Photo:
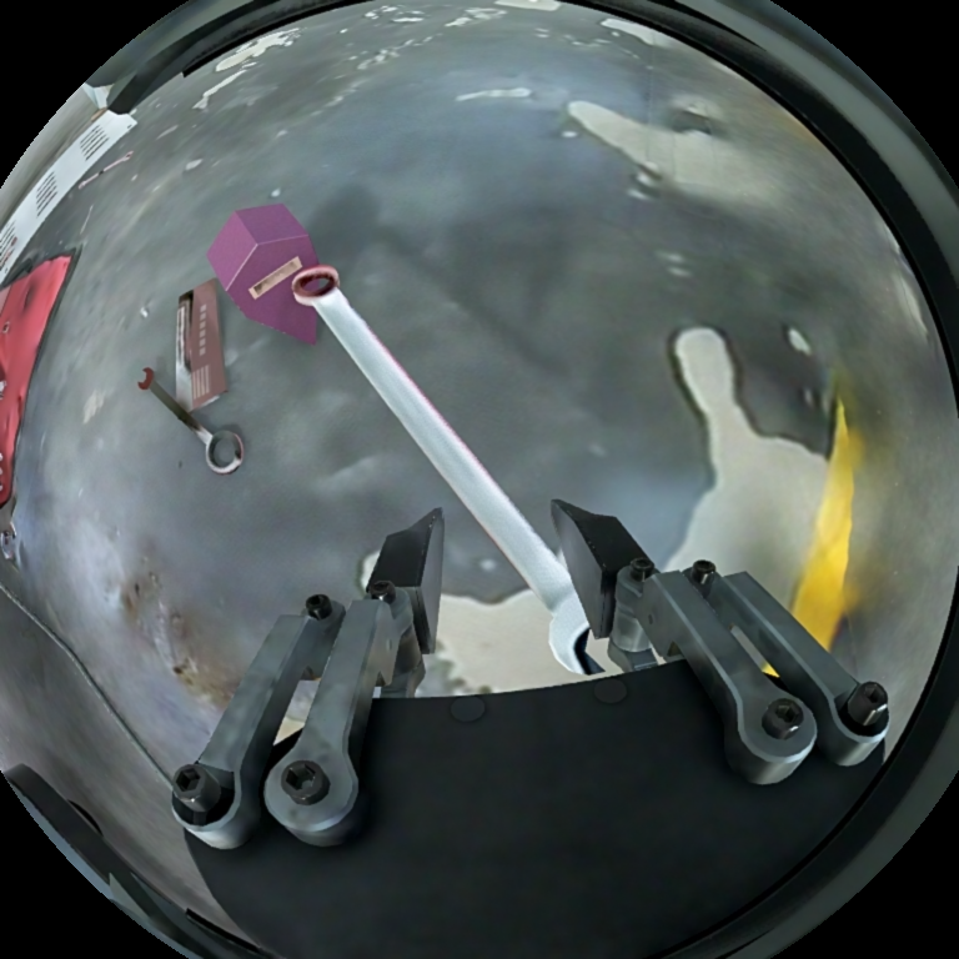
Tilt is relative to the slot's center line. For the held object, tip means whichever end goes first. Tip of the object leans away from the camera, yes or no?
Yes
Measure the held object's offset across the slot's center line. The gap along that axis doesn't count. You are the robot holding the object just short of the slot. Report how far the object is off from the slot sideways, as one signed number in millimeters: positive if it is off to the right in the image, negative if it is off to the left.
+14.2 mm
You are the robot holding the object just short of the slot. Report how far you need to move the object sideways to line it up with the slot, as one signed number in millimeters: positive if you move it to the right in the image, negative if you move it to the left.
-14.2 mm
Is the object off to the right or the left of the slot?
It's off to the right.
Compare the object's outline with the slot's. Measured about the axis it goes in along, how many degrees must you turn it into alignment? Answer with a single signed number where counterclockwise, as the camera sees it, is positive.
+7 degrees
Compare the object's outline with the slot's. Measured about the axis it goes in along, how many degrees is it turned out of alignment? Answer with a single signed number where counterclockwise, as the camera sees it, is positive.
-7 degrees
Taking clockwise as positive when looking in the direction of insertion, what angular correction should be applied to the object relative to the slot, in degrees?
-7°
